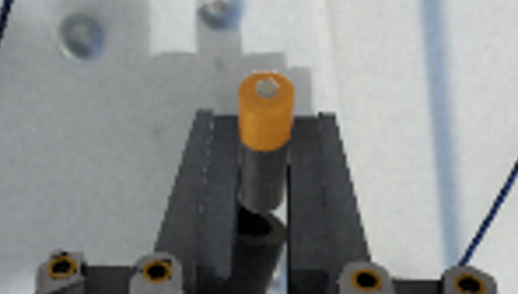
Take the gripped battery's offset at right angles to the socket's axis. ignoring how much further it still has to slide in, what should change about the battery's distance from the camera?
make it closer
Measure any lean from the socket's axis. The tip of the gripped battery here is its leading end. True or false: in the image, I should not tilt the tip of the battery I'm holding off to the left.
False
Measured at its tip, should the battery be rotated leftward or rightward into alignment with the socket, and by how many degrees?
Leftward, 8.9°
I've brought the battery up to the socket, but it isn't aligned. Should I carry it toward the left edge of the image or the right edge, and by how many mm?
The left edge, 2.4 mm
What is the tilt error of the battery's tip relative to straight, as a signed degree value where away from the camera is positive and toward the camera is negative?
+34.6°
